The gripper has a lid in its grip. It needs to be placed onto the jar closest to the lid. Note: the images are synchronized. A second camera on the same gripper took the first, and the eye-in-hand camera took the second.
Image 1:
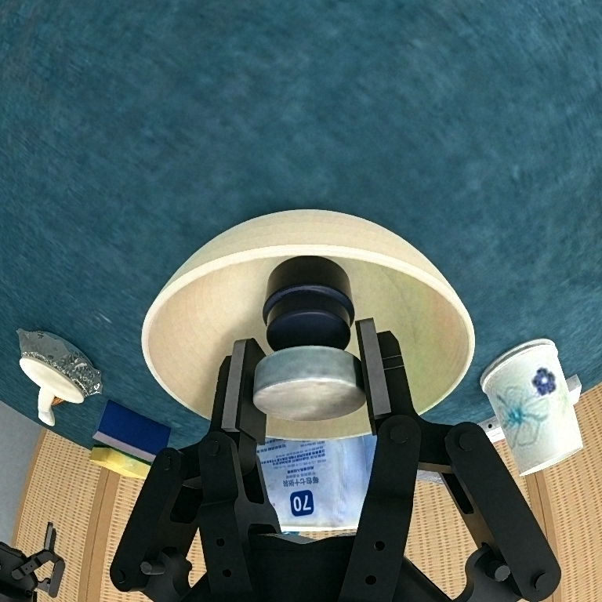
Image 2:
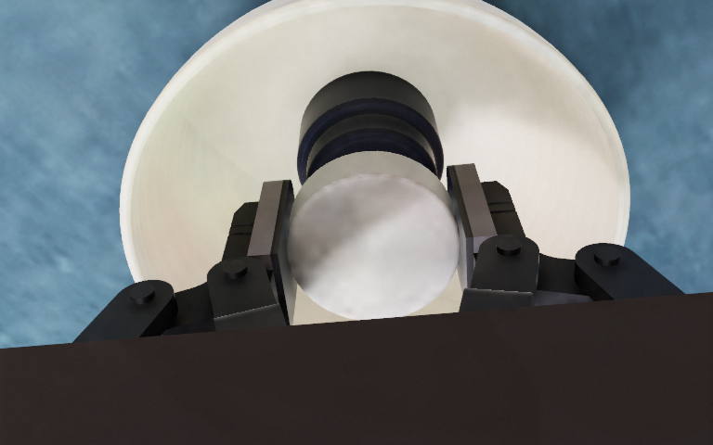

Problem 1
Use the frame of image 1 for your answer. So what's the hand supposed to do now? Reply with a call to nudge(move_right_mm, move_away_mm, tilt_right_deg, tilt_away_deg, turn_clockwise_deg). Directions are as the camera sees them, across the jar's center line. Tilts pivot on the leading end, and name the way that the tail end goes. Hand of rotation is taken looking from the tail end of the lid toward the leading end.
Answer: nudge(-0.5, 0.4, -2, -4, 0)
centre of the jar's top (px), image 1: (308, 341)
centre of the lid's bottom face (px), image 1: (309, 373)
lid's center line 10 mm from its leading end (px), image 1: (310, 398)
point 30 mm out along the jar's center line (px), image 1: (307, 409)
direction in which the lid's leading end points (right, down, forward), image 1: [-0.01, -0.75, 0.66]
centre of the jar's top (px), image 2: (372, 190)
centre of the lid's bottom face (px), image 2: (372, 225)
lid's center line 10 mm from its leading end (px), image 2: (373, 246)
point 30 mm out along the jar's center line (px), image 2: (377, 260)
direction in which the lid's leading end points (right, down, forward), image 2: [-0.01, -0.49, 0.87]
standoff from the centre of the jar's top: 15.3 mm
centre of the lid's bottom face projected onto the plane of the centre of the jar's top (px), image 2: (370, 191)
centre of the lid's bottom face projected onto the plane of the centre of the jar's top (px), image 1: (309, 340)
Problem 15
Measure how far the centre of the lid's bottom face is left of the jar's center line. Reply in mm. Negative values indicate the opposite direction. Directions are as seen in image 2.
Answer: 0.6
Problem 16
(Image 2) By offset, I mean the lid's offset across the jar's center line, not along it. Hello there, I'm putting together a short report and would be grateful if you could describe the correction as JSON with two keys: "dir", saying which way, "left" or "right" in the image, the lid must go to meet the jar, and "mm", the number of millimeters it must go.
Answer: {"dir": "right", "mm": 0.6}
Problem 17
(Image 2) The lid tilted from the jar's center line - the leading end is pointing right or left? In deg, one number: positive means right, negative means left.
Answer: 1
